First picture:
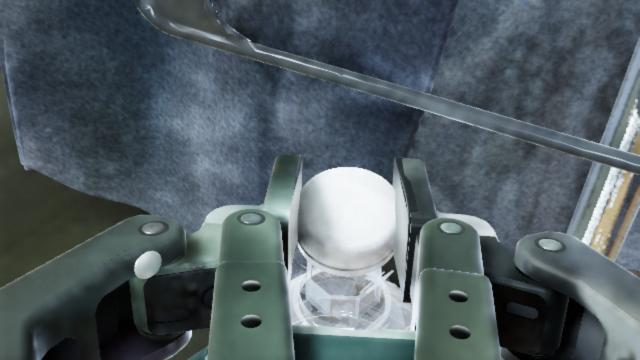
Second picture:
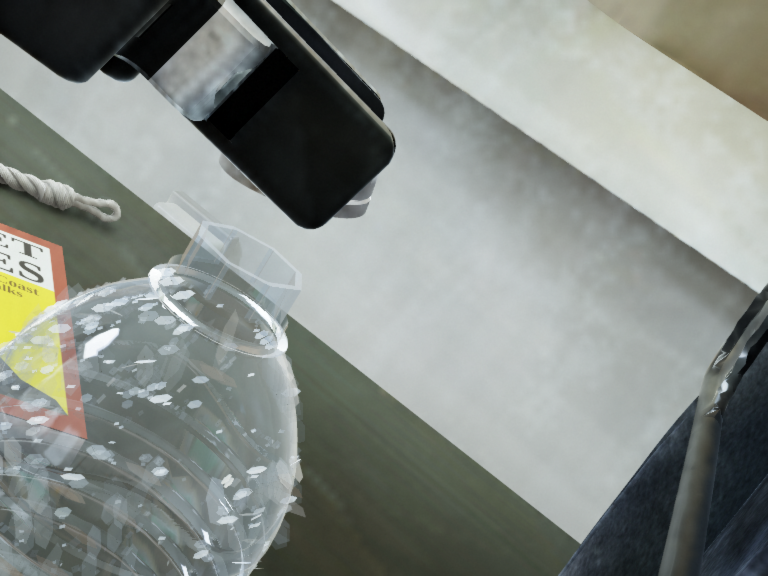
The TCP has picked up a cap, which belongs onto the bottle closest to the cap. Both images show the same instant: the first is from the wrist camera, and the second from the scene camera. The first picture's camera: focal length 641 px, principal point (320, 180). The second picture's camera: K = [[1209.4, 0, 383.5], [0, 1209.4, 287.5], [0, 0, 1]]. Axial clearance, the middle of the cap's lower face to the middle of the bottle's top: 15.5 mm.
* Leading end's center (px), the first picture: (347, 231)
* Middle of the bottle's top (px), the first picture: (343, 269)
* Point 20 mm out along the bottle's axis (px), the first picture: (347, 219)
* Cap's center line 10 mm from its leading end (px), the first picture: (348, 209)
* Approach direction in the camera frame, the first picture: [-0.02, 0.77, 0.64]
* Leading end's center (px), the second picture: (292, 185)
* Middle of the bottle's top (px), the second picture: (251, 255)
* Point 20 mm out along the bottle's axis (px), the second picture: (305, 165)
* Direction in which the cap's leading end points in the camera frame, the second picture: [-0.35, 0.89, 0.30]
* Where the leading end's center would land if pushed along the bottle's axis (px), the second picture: (251, 255)
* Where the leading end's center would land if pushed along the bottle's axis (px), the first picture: (344, 270)
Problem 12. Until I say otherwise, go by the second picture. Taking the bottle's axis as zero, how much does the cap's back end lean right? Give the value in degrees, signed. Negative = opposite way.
-10.6
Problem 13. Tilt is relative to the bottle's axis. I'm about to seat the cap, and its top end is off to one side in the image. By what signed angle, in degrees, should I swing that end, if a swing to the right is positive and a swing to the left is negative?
10.6°
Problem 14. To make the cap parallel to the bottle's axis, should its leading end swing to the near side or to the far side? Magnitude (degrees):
Near side, 0.8°
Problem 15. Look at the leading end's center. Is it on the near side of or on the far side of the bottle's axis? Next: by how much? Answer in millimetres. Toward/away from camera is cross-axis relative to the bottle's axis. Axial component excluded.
0 mm
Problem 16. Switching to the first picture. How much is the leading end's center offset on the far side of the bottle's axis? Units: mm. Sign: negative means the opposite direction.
0
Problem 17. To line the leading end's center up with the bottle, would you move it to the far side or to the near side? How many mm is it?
0 mm
